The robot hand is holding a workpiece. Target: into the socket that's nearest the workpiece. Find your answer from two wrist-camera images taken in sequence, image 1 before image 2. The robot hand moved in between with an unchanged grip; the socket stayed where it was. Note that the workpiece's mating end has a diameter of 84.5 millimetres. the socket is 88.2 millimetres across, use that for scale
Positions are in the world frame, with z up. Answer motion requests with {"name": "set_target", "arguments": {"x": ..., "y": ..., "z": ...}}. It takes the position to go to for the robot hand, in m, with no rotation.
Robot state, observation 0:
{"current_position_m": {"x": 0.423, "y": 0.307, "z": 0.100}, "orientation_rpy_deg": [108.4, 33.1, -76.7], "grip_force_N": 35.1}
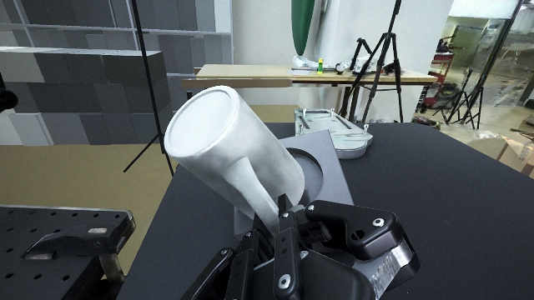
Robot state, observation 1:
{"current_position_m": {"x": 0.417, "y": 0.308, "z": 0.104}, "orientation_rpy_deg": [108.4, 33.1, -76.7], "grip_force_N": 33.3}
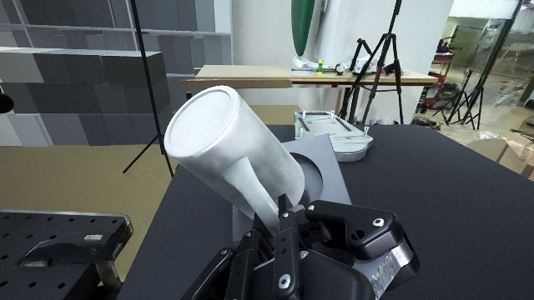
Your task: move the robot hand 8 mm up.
{"name": "set_target", "arguments": {"x": 0.417, "y": 0.308, "z": 0.112}}

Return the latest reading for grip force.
33.3 N
